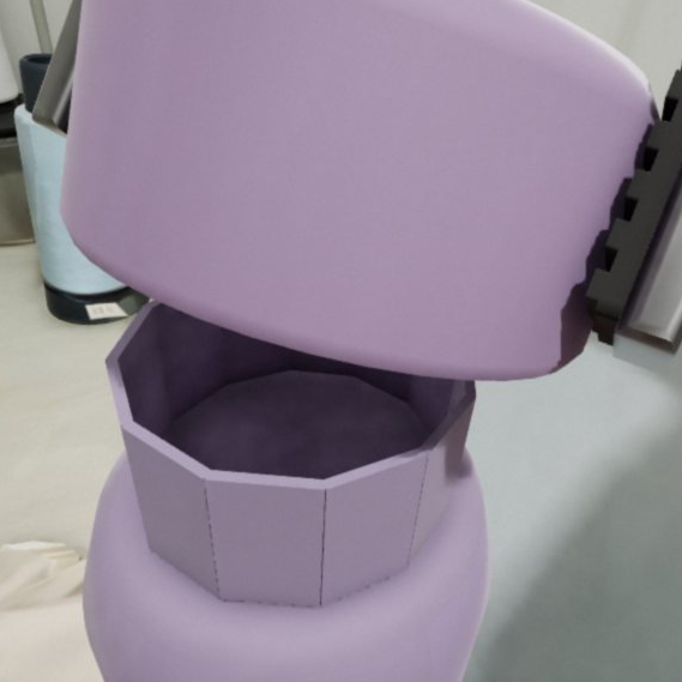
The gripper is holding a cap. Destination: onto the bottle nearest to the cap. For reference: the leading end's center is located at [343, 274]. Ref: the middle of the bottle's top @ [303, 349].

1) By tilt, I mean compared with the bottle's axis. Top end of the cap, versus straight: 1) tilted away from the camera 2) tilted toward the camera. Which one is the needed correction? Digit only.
2
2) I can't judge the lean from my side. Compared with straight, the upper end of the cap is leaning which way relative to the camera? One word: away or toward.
away
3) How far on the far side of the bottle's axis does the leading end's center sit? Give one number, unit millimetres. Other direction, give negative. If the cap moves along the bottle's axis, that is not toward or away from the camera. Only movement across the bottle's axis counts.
-7.9
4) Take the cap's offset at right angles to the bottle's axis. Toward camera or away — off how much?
7.9 mm toward the camera.
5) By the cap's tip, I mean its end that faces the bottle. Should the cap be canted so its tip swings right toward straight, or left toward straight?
Right
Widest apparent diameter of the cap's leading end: 532 px
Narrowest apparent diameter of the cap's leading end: 128 px
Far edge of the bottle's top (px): [309, 261]
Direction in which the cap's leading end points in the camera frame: [-0.28, 0.92, 0.28]
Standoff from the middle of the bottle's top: 17.0 mm
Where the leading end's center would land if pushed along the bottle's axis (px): [337, 386]
